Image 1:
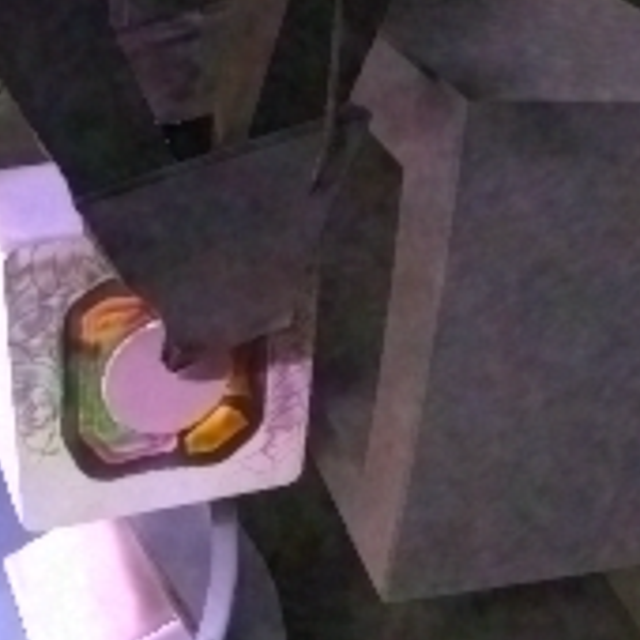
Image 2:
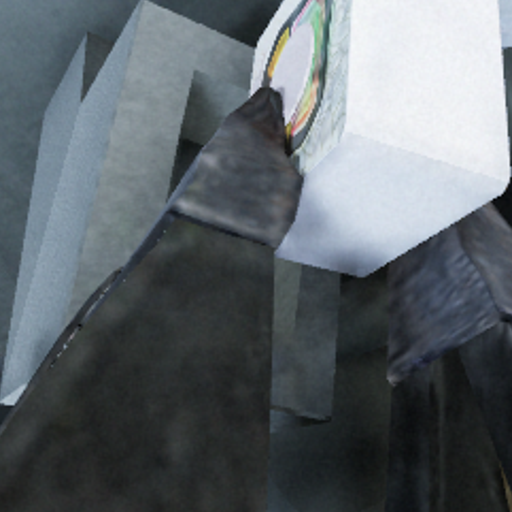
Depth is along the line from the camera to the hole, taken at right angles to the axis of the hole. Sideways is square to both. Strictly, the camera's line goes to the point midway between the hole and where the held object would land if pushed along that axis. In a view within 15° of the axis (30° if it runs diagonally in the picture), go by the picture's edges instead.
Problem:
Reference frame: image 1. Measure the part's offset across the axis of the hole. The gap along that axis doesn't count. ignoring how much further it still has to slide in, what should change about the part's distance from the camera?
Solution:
make it closer
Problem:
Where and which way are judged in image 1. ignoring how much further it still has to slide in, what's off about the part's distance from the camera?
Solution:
it's too far
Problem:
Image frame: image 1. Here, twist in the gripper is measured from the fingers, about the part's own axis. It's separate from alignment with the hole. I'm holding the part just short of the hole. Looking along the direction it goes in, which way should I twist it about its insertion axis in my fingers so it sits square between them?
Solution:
Clockwise
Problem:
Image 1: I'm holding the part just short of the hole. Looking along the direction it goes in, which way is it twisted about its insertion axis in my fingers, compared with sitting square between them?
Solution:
Counterclockwise
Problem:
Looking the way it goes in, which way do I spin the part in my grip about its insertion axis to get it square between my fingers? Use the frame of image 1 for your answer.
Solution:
Clockwise
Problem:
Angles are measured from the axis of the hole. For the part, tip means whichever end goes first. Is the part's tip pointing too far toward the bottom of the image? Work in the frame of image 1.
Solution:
No
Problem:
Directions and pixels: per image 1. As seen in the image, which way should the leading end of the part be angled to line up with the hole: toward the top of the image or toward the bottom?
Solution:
bottom
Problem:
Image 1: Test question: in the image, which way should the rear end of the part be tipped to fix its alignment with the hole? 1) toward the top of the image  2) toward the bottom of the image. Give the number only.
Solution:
1
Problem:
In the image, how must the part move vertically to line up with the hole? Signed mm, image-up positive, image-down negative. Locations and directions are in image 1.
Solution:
+2.6 mm
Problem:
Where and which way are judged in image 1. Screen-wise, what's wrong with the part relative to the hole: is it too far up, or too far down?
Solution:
It's too far down on the screen.
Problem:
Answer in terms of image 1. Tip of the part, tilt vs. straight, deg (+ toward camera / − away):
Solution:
-5.4°
